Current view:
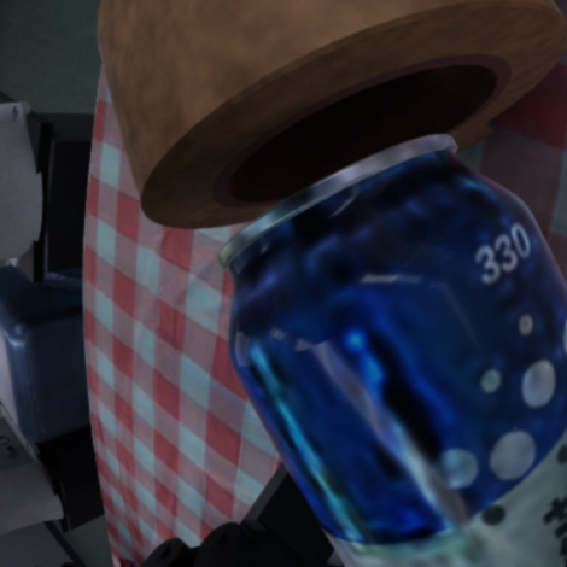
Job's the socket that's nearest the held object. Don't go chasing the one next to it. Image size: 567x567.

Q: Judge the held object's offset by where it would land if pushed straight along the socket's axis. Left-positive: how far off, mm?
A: 11 mm

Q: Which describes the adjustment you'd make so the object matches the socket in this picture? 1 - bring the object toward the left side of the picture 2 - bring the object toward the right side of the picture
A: 2

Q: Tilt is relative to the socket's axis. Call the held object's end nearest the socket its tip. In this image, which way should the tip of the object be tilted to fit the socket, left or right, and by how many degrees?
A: Right, 5 degrees

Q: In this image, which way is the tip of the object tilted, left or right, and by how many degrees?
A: Left, 5 degrees

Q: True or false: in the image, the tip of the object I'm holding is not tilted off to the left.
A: False

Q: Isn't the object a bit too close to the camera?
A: Yes

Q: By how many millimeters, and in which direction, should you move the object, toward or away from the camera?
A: 13 mm away from the camera

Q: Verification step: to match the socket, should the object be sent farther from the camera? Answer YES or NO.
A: YES
